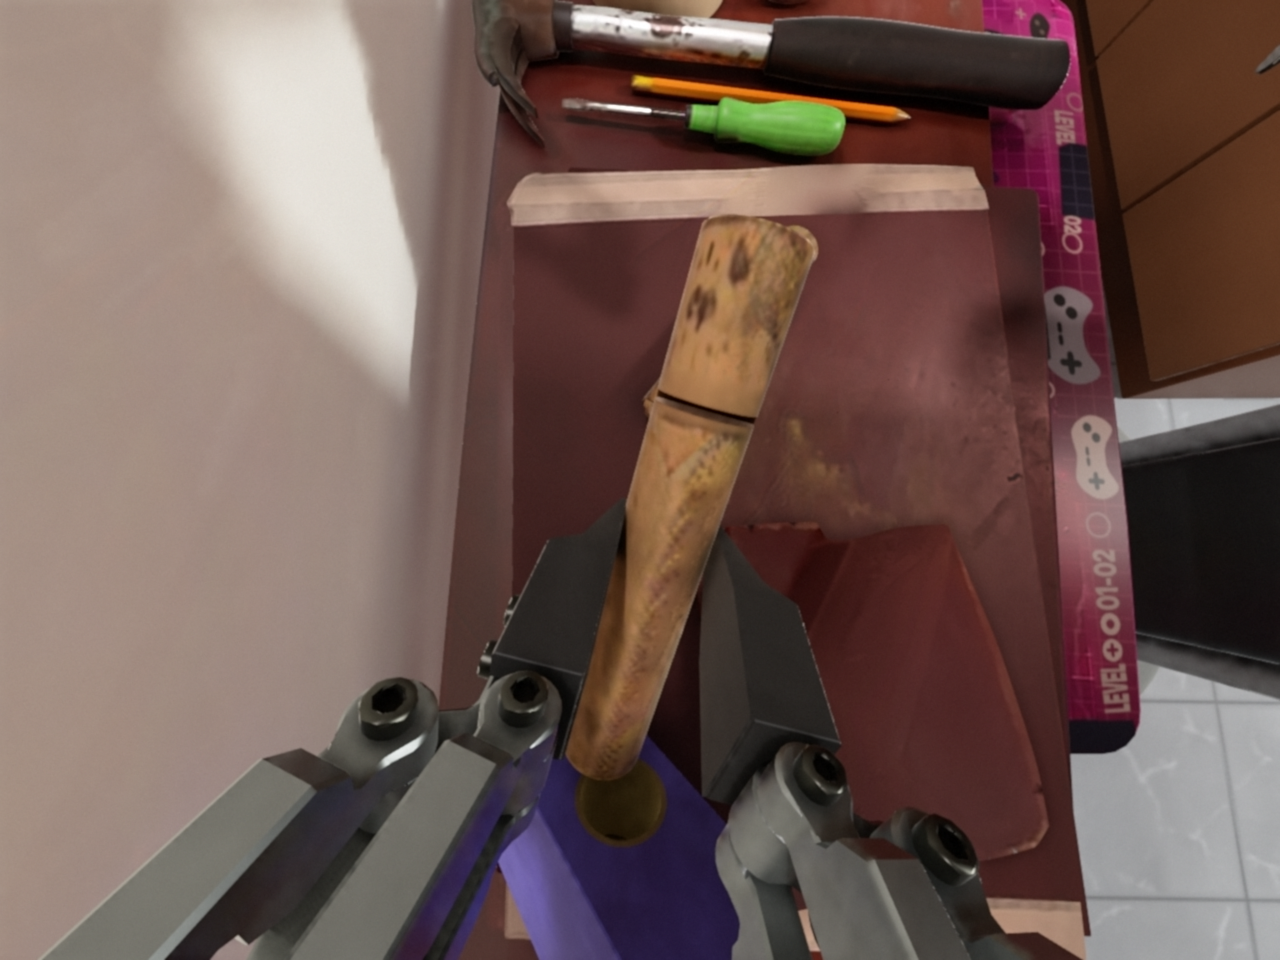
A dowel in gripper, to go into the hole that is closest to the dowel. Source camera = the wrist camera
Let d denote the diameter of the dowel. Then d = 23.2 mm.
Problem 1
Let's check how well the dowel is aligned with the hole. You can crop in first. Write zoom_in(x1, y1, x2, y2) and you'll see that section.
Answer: zoom_in(290, 380, 800, 890)
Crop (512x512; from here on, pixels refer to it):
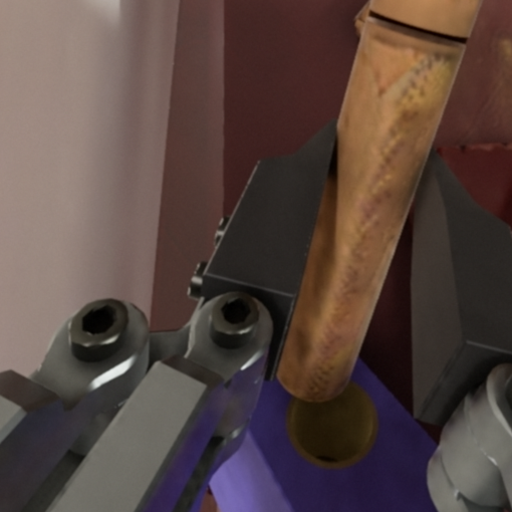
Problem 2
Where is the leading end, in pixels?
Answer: x=312, y=365
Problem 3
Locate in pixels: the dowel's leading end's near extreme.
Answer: x=306, y=402
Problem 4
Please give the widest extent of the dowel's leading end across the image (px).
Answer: 79
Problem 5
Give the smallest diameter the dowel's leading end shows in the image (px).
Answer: 69
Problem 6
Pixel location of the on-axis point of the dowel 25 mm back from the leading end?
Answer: x=332, y=300
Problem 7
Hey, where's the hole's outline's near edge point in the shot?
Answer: x=328, y=461
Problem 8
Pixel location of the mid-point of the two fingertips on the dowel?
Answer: x=379, y=137
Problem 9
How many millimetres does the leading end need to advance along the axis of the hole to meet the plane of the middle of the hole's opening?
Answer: 18.0 mm
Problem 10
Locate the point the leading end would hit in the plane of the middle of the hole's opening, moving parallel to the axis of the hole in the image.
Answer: x=307, y=409
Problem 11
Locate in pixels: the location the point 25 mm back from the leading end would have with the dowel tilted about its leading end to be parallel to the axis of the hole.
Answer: x=319, y=296
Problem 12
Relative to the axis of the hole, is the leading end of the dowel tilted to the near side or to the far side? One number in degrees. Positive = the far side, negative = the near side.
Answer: 1
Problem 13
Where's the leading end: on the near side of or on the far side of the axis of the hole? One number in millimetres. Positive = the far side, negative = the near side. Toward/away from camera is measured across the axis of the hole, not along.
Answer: 1.4
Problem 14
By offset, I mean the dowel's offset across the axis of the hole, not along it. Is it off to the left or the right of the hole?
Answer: left
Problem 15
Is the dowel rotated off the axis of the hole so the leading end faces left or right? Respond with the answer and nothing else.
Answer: left
